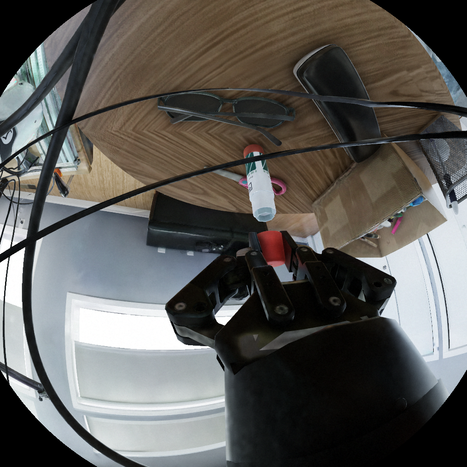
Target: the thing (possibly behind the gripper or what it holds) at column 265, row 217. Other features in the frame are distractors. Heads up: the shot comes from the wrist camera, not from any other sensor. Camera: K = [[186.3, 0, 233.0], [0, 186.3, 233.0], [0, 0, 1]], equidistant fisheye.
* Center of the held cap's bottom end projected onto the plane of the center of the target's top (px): [264, 215]
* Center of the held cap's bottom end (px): [267, 236]
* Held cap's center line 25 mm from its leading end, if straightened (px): [271, 262]

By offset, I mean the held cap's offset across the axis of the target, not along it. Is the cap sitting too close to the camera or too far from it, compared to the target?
Too close

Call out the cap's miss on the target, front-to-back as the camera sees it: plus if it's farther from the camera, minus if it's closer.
-3.9 mm
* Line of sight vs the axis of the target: 60°

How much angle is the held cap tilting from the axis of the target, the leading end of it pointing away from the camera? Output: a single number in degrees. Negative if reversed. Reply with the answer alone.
-2
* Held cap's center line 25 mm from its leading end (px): [271, 262]
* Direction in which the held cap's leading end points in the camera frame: [-0.05, -0.91, 0.41]
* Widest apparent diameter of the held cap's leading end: 29 px
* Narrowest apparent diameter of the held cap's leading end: 11 px
